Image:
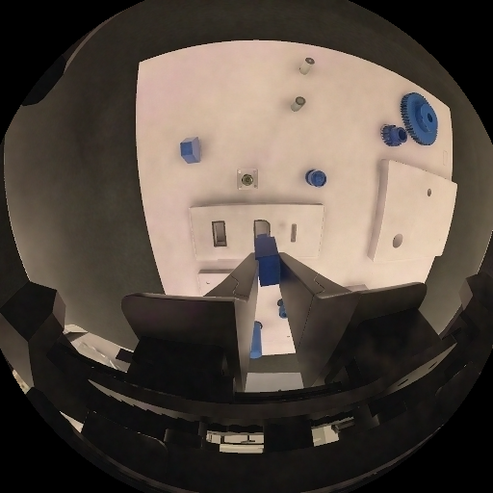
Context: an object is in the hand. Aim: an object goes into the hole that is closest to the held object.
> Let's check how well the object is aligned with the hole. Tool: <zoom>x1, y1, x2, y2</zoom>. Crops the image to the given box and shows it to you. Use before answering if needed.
<zoom>220, 170, 330, 280</zoom>
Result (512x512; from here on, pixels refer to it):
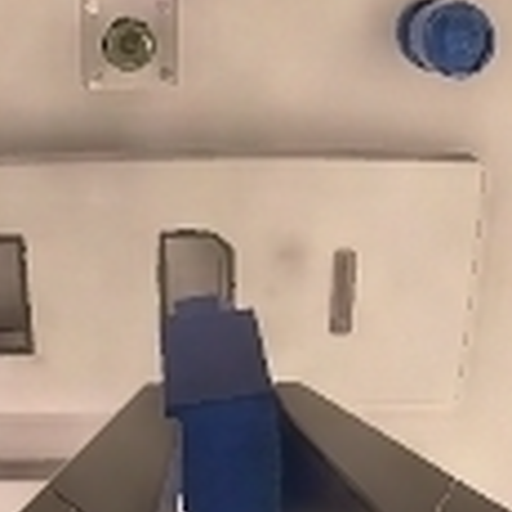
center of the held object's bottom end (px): (211, 347)
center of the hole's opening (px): (196, 290)
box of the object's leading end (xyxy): [174, 293, 243, 399]
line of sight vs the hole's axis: 20°
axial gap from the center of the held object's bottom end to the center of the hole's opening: 0.040 m
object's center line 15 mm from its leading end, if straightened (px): (220, 397)
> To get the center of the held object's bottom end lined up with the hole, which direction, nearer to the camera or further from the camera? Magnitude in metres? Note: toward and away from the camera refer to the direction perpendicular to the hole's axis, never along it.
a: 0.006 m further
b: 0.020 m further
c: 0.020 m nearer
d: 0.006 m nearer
a
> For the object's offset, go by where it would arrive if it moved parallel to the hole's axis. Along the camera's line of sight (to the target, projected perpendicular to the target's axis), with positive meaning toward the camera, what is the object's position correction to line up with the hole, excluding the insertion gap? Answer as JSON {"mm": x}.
{"mm": -6}
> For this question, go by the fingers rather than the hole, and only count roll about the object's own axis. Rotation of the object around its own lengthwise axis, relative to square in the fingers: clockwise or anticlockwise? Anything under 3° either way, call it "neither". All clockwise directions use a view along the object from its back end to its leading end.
anticlockwise
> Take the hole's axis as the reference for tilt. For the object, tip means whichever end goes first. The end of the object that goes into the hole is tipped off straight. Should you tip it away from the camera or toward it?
away
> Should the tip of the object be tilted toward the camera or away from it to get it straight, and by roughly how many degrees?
Away from the camera, 9°
